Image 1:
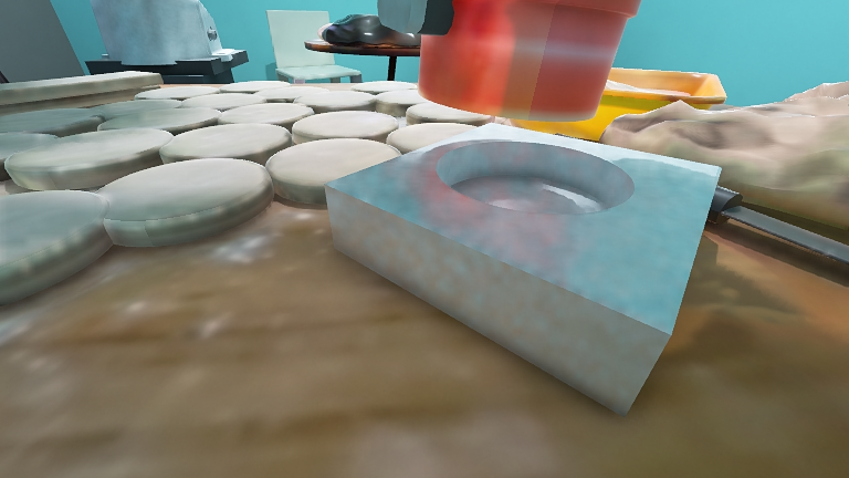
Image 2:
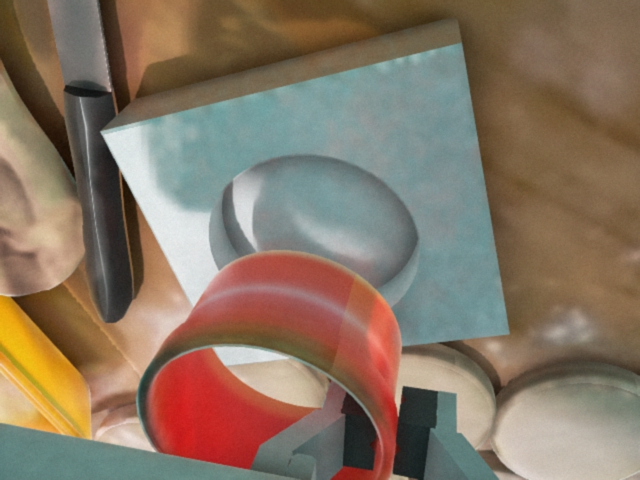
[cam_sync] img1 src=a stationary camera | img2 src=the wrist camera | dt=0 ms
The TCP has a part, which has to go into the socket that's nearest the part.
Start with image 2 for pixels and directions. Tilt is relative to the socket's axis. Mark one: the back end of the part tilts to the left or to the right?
left
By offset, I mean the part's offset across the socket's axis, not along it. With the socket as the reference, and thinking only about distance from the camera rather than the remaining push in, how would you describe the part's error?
Further from the camera than the target
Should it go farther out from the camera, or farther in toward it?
Farther in toward the camera, 18.7 mm.
